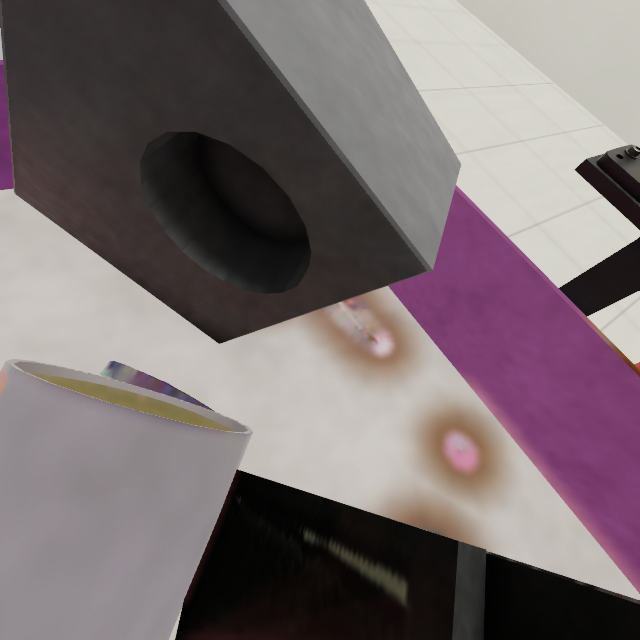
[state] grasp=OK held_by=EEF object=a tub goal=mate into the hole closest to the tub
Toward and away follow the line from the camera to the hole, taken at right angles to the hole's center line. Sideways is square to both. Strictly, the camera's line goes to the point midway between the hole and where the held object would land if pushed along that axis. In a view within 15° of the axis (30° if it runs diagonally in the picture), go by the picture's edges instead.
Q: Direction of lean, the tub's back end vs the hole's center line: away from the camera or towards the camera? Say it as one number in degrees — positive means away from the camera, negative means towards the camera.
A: 12.3

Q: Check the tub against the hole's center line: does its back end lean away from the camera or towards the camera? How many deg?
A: 12.3° away

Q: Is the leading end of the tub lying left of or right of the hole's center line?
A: Right

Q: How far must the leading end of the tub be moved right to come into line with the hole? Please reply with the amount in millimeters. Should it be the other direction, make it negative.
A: -9.2
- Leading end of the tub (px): [146, 397]
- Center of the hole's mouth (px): [225, 229]
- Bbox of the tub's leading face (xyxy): [8, 359, 253, 433]
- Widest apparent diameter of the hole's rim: 206 px
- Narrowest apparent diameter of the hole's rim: 116 px
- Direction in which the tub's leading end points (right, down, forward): [0.30, -0.91, 0.27]
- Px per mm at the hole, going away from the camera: 2.2
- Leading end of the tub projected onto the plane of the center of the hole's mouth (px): [256, 247]
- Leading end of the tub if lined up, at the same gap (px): [101, 374]
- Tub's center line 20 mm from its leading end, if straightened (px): [67, 505]
